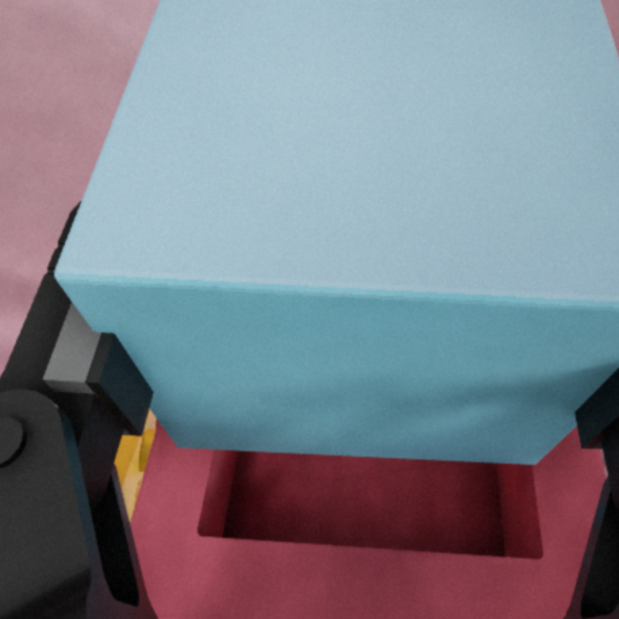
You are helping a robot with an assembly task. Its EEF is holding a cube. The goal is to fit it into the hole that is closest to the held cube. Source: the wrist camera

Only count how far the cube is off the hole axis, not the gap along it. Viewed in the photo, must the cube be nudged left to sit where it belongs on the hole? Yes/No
No
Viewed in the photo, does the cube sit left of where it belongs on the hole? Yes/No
Yes
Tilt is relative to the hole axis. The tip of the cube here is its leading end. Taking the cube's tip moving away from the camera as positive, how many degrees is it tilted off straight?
5°
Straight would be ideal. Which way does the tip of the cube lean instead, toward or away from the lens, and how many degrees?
Away from the lens, 5°
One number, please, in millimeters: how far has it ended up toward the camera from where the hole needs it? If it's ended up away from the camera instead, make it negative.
-7.9 mm
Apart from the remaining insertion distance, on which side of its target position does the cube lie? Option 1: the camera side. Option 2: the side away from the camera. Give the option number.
2
